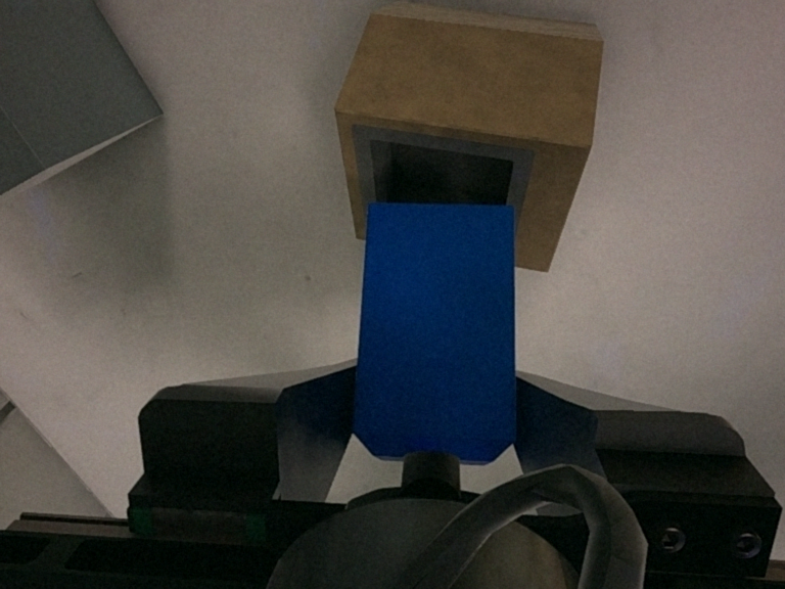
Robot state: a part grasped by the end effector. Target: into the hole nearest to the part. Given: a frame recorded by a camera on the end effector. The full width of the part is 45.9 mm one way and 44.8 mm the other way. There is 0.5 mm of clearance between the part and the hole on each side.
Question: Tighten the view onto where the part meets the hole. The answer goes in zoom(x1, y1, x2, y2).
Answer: zoom(130, 10, 620, 500)
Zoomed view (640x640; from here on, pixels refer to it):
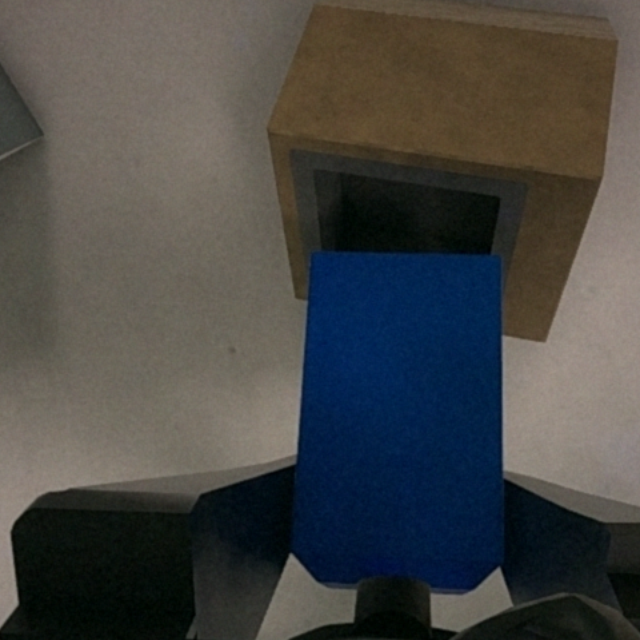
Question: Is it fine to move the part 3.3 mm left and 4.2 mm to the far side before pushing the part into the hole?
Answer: Not yet. That move goes the wrong way. Swing the part's back end 11° left and 10° to the near side, pivoting on its leading end. Move the part 3.3 mm left and 4.2 mm to the near side. Then push it straight in.
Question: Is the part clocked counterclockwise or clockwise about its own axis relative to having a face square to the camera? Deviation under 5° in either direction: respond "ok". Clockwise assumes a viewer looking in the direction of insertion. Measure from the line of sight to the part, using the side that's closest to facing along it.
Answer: ok
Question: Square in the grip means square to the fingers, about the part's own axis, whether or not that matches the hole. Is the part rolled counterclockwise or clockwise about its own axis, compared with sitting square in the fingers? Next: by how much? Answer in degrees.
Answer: 0°
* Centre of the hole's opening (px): [403, 243]
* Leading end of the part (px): [404, 291]
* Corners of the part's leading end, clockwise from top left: [310, 250], [502, 254], [482, 324], [326, 320]
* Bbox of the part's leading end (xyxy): [310, 250, 502, 324]
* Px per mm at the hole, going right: 3.8
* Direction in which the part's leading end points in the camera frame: [0.05, -0.95, 0.30]
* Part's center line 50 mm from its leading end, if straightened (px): [361, 465]
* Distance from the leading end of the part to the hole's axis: 5.3 mm
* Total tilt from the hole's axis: 15°
